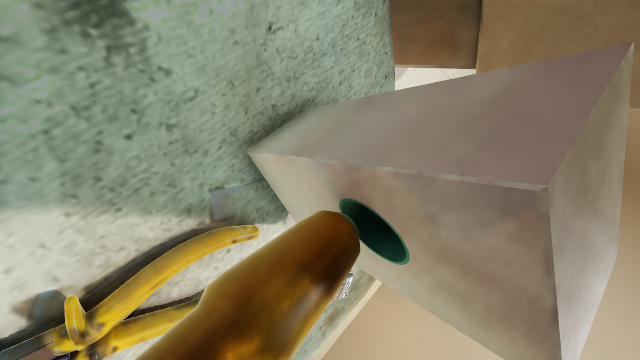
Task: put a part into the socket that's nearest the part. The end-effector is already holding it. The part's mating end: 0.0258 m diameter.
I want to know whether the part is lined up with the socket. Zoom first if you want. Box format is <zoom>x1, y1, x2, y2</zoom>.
<zoom>220, 100, 480, 360</zoom>
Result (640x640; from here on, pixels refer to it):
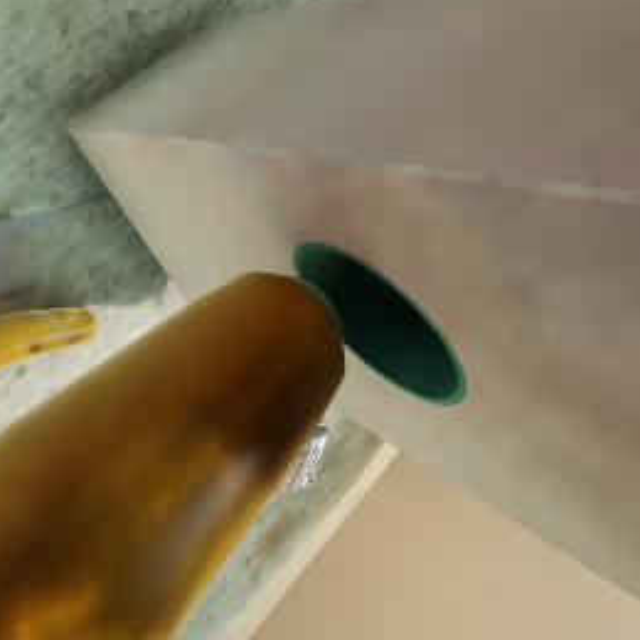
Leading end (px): x=309, y=308
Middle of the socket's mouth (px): x=371, y=324
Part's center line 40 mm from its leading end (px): x=60, y=553
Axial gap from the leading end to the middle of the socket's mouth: 4.7 mm
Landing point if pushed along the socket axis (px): x=332, y=285
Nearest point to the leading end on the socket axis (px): x=349, y=349

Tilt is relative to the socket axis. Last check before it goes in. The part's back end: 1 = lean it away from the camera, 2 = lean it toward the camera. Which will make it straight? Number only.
1

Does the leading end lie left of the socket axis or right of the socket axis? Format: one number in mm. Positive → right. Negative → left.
-7.4

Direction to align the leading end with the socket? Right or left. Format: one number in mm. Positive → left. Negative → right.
-7.4

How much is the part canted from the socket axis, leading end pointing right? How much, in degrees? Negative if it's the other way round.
0
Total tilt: 12°
